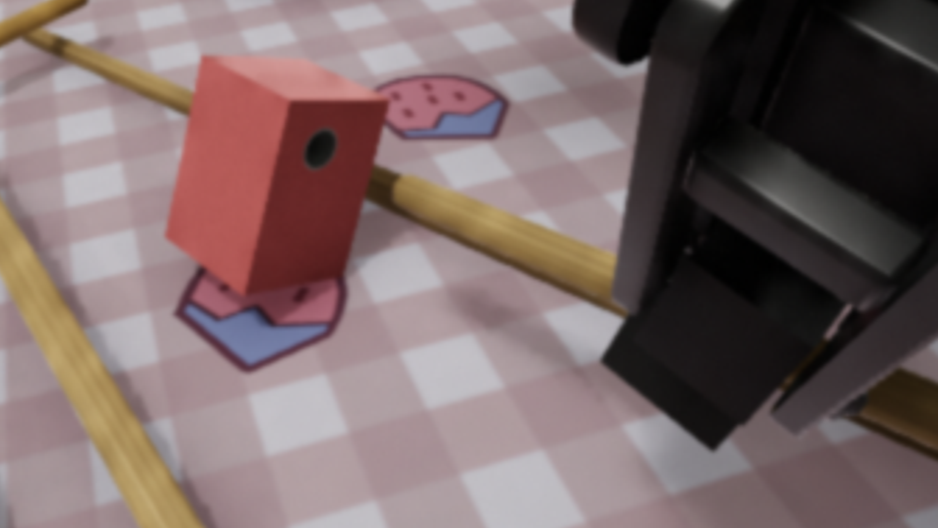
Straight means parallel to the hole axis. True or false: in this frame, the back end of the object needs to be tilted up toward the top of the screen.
False
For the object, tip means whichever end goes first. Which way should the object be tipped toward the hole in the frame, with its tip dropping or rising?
rising
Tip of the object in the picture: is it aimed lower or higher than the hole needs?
lower
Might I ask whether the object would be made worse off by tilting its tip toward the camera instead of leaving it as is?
No
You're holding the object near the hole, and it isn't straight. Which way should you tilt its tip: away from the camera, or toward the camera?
toward
